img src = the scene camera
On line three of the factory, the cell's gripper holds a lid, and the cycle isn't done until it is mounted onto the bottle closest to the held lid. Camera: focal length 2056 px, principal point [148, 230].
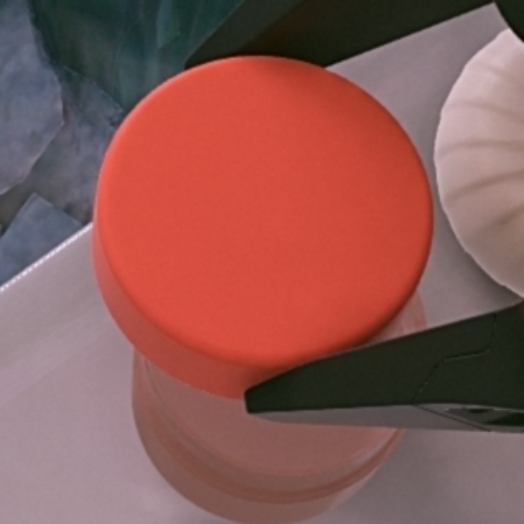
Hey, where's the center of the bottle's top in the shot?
[287, 335]

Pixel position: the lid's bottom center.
[255, 245]

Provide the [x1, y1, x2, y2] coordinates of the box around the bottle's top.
[146, 200, 427, 475]

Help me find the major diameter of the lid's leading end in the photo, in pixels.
329 px

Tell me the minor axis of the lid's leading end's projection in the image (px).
301 px

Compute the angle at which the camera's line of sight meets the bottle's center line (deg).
13°

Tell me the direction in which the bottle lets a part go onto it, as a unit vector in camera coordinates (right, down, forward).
[-0.02, 0.27, 0.96]

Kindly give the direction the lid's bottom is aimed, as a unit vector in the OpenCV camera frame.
[-0.05, 0.38, 0.92]

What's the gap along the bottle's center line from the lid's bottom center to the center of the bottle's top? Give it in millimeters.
Hard to tell when looking along the axis: roughly 0 to 30 mm. A look from the side would settle it.

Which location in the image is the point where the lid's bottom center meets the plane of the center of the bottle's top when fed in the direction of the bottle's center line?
[252, 255]

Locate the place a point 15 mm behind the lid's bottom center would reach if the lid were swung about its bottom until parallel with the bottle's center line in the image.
[261, 221]

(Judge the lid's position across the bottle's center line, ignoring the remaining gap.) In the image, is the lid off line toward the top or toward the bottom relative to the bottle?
Toward the top

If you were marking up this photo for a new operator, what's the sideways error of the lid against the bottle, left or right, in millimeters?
Left, 6 mm

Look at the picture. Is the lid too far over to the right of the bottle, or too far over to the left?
left

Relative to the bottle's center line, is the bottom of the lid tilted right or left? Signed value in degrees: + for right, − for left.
-2

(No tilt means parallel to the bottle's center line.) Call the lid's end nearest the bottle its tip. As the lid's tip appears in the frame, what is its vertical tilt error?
Tip tilted down

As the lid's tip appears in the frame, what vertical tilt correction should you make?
Tip tilted up
